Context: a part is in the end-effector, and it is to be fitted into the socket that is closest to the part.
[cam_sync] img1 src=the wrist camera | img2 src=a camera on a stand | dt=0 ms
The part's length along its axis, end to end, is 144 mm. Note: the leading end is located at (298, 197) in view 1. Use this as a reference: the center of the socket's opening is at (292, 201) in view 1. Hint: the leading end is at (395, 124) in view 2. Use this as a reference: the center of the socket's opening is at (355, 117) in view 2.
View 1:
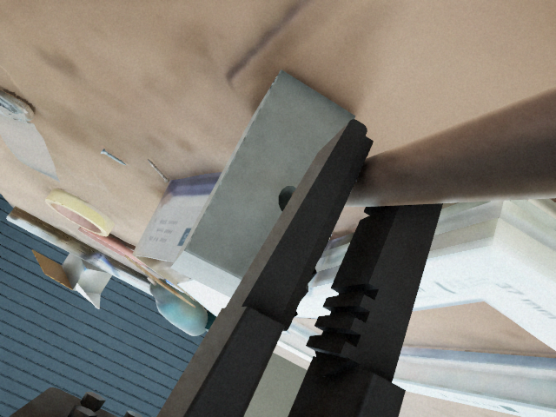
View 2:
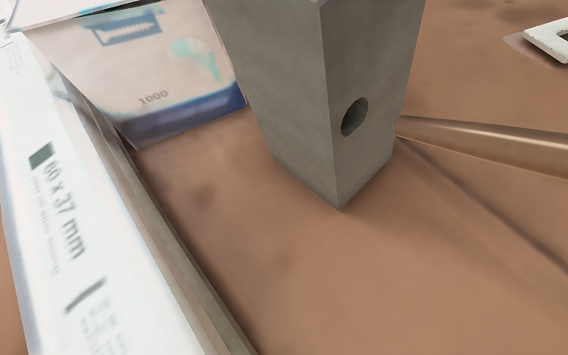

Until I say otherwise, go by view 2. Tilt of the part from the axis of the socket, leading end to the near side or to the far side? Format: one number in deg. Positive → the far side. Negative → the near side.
12

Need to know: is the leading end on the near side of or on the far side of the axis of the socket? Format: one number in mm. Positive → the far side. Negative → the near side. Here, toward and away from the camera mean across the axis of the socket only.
-1.5

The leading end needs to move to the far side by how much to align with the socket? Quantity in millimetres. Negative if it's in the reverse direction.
1.5

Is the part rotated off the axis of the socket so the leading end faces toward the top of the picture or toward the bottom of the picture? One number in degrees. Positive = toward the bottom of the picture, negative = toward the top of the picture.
14

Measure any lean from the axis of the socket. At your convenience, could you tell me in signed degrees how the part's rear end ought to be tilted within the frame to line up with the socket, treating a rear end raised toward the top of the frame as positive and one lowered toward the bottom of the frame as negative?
-14°

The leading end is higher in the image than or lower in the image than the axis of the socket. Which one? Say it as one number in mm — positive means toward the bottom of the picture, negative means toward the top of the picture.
-3.3

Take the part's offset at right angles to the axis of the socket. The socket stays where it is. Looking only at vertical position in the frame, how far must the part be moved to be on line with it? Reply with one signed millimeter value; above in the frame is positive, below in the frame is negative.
-3.3 mm
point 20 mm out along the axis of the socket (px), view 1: (313, 186)
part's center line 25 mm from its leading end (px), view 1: (314, 194)
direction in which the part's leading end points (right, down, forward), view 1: [-0.15, 0.02, 0.99]
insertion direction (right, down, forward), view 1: [-0.33, 0.26, 0.91]
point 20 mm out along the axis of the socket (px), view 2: (415, 149)
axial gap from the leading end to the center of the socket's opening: 12.4 mm
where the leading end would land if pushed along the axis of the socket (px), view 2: (358, 106)
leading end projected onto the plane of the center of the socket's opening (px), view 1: (286, 206)

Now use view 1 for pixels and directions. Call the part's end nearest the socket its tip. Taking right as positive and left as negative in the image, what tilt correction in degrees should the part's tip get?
-10°
